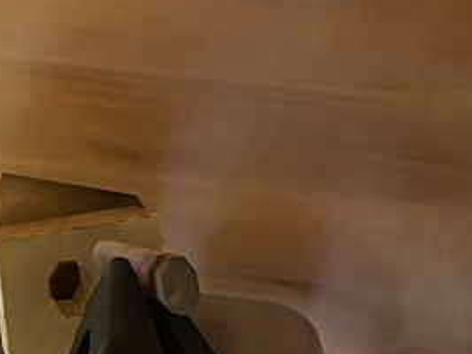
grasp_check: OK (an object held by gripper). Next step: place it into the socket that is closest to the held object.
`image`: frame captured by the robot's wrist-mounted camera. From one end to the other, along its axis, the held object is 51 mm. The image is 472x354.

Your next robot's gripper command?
Swing the object's rear end 3° left and 4° toward the bottom of the picture, pivoting on its leading end. Move the object 13 mm toward the bottom of the picture. Then slide it straight in.

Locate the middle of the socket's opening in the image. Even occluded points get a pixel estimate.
(71, 288)

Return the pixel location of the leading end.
(104, 261)

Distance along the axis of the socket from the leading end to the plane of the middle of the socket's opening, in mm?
Can't tell exactly when looking along the axis: probably 26 to 49 mm. A look from the side would settle it.

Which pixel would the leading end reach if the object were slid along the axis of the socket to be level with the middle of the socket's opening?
(77, 240)

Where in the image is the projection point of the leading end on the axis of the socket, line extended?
(98, 319)
